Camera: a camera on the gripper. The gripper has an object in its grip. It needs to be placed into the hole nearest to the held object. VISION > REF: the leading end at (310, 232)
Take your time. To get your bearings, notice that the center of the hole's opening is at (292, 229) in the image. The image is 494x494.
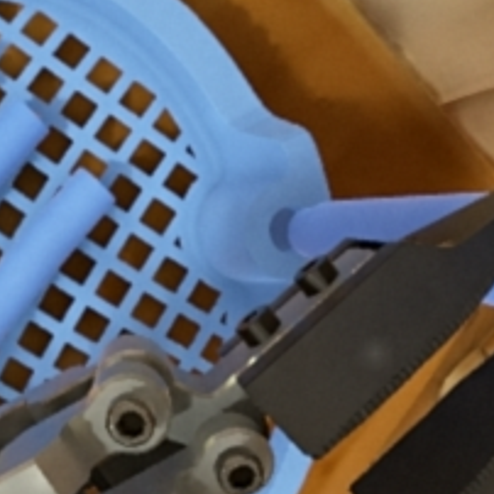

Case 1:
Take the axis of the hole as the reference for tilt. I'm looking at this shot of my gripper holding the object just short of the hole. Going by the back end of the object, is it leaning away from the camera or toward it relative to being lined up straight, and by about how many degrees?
Toward the camera, 5.5°

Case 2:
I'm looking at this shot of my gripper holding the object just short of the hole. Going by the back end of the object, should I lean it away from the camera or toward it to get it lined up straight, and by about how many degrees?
Away from the camera, 5.5°
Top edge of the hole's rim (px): (294, 205)
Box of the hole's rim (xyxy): [269, 205, 314, 254]
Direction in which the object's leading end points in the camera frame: [-0.37, -0.06, 0.93]
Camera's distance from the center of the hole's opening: 21.9 cm
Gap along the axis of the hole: 13.4 mm
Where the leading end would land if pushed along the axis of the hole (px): (296, 231)
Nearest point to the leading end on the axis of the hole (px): (306, 230)
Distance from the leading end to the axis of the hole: 1.8 mm
